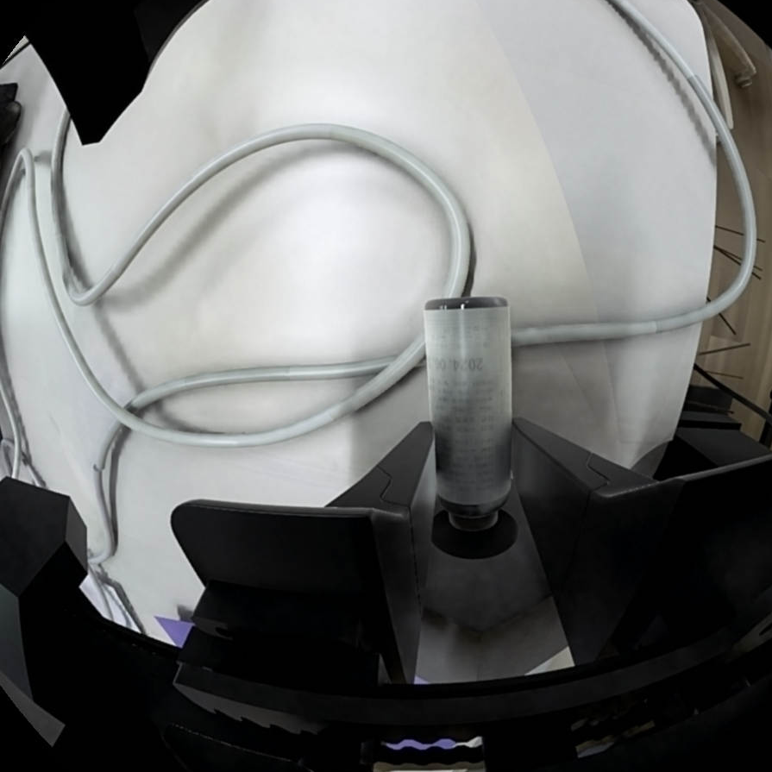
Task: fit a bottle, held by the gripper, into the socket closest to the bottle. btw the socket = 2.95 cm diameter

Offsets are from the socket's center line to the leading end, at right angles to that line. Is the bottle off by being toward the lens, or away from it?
Away from the lens, 3.3 mm.
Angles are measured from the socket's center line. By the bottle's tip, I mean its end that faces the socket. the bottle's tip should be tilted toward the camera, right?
no
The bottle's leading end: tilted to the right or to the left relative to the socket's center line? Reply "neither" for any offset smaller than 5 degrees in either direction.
neither
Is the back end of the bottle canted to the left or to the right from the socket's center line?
Left
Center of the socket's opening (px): [473, 528]
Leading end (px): [473, 517]
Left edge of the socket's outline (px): [428, 527]
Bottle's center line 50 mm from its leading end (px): [469, 367]
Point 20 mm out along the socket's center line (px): [474, 477]
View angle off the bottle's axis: 56 degrees
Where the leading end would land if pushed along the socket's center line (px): [473, 522]
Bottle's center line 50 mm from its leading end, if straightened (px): [476, 370]
